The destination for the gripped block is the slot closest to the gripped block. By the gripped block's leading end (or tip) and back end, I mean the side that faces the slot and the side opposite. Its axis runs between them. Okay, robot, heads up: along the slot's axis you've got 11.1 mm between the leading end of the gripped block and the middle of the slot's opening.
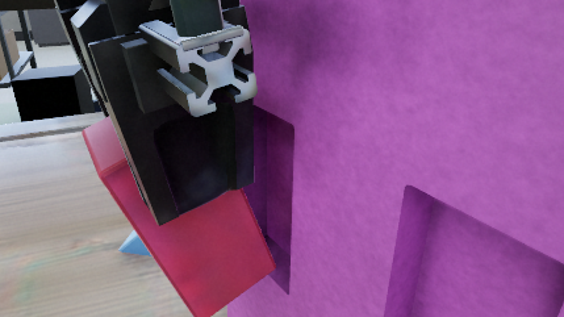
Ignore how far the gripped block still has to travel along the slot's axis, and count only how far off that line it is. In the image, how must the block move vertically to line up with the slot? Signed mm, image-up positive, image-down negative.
-9.4 mm
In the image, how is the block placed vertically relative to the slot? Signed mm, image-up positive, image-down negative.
+9.4 mm
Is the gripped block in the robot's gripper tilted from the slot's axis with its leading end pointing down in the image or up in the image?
up
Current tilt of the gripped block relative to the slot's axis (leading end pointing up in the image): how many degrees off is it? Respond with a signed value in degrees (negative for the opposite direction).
12
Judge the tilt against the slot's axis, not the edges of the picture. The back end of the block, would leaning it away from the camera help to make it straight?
No
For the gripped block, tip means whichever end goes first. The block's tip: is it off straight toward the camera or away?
Toward, by 15°.
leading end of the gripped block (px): (227, 178)
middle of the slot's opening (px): (263, 197)
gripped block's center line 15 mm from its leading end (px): (184, 205)
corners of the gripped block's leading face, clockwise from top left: (172, 81), (211, 112), (278, 268), (237, 220)
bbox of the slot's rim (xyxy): [236, 95, 294, 296]
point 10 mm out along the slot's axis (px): (236, 207)
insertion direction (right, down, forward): [0.82, -0.24, 0.52]
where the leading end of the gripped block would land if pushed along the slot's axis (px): (257, 168)
